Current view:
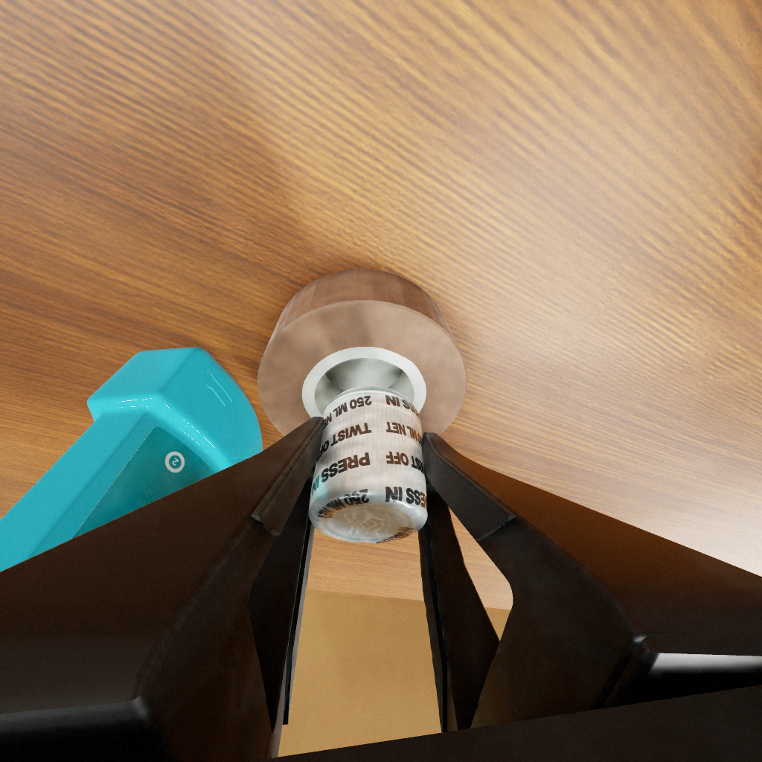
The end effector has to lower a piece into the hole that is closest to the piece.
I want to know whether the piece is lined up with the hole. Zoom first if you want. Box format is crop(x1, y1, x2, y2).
crop(250, 320, 500, 570)
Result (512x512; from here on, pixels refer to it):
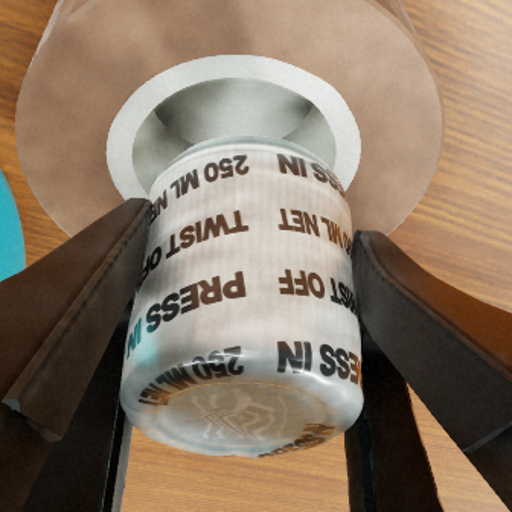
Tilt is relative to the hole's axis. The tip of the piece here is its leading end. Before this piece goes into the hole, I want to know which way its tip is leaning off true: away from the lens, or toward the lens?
Toward the lens
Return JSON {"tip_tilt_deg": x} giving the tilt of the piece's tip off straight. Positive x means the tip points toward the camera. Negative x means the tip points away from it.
{"tip_tilt_deg": 6}
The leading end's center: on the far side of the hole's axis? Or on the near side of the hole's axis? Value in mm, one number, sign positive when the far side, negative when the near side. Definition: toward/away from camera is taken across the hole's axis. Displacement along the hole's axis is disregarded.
5.3
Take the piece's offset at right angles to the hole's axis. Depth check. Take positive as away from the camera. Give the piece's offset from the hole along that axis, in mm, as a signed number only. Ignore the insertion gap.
+5.3
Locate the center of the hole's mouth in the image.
(234, 160)
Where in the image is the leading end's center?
(248, 196)
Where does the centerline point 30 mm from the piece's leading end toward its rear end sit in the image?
(243, 370)
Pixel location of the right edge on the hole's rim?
(336, 156)
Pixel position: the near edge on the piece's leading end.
(246, 129)
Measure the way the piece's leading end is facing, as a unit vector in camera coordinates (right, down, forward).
[0.00, -0.70, 0.72]
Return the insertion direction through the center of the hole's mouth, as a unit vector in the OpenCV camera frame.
[-0.06, -0.62, 0.78]
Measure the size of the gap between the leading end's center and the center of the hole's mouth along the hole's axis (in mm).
3.1 mm
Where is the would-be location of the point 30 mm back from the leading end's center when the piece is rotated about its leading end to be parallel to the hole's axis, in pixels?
(256, 358)
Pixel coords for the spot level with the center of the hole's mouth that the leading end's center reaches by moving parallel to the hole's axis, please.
(248, 183)
